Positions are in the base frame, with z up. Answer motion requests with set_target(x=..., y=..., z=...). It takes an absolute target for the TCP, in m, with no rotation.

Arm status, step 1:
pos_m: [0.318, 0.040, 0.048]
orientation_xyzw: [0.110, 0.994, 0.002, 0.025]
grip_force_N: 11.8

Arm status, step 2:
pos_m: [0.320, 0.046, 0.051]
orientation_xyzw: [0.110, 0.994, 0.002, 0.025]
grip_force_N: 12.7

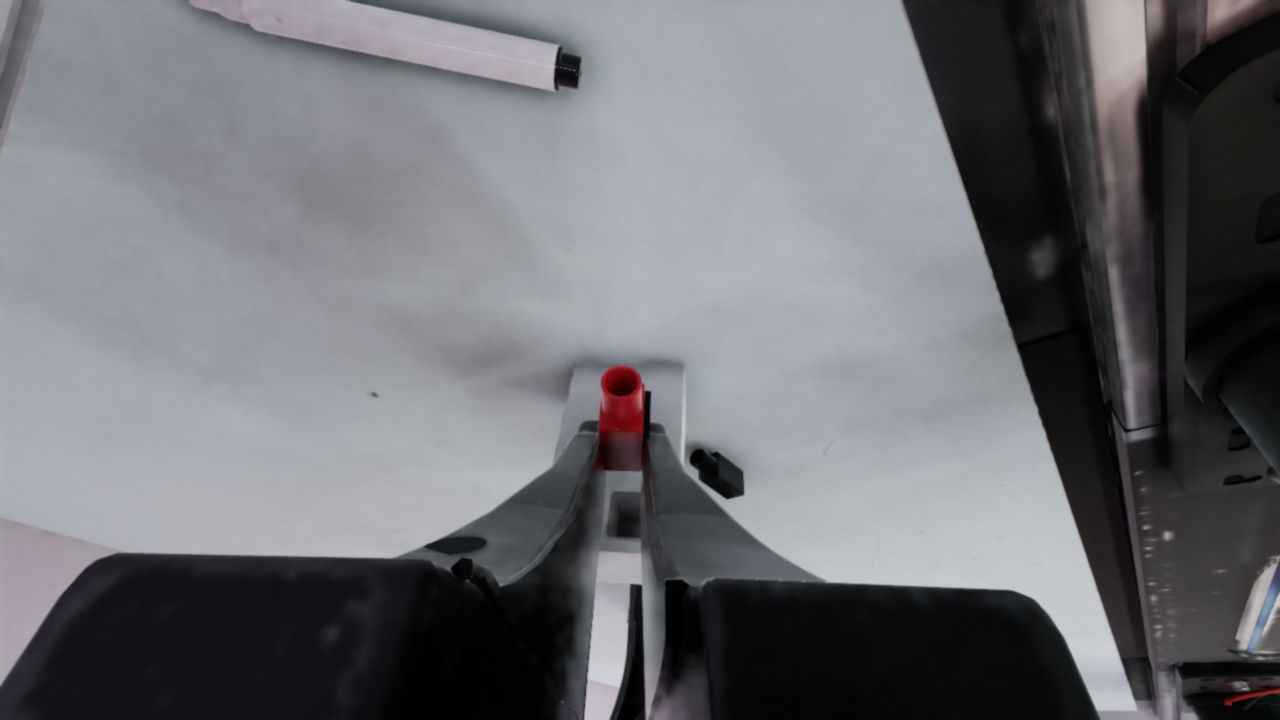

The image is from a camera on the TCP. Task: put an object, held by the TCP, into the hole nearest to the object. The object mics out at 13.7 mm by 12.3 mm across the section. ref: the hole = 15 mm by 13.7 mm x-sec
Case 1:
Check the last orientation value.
[0.110, 0.994, 0.002, 0.025]
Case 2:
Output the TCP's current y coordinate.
0.046
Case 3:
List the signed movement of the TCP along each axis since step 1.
[0.002, 0.006, 0.003]
